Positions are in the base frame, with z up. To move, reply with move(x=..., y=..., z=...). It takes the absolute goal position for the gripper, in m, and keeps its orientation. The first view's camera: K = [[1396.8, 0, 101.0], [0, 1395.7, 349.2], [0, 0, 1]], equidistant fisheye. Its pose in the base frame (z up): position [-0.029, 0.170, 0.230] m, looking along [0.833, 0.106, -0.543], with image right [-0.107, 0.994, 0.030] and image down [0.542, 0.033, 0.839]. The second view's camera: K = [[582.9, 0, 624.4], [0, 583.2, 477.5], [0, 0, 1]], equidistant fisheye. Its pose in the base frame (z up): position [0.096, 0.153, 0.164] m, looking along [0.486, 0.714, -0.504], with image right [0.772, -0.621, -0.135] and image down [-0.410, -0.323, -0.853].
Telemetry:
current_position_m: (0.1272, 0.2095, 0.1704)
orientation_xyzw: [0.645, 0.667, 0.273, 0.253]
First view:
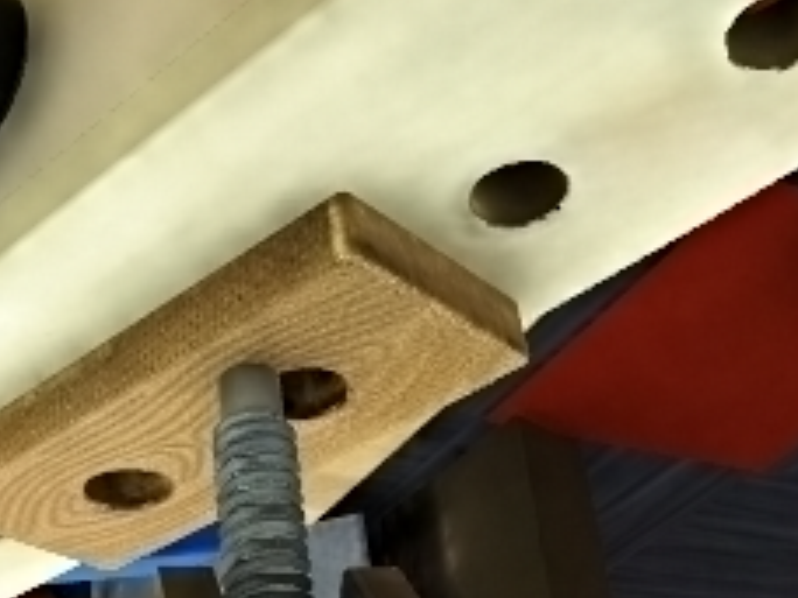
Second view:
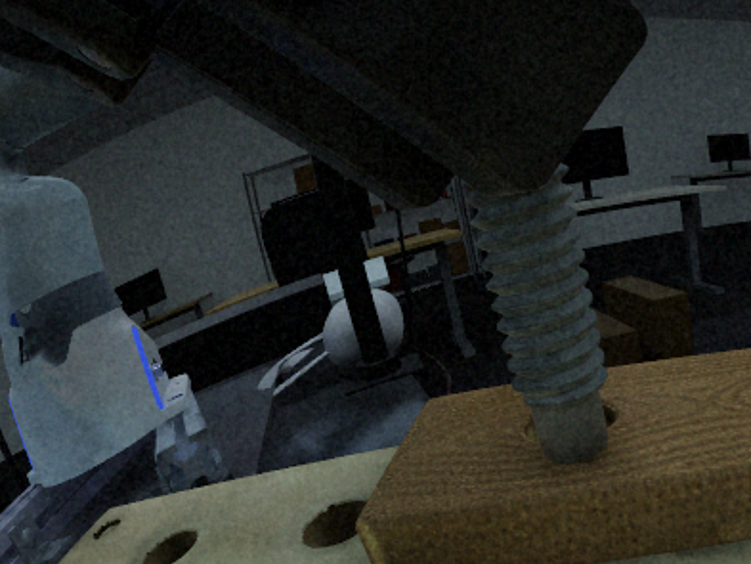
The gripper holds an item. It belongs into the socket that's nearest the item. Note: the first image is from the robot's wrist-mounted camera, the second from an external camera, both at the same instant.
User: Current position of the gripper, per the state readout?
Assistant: (0.1272, 0.2095, 0.1704)
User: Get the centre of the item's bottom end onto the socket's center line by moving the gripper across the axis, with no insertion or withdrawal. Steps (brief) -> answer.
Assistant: Now at (0.1272, 0.2095, 0.1704)
Move by (0.0046, 0.0087, 0.0000)
x: 0.1272 + 0.0046 = 0.1318
y: 0.2095 + 0.0087 = 0.2182
z: 0.1704 + 0.0000 = 0.1704
=> move(x=0.1318, y=0.2182, z=0.1704)
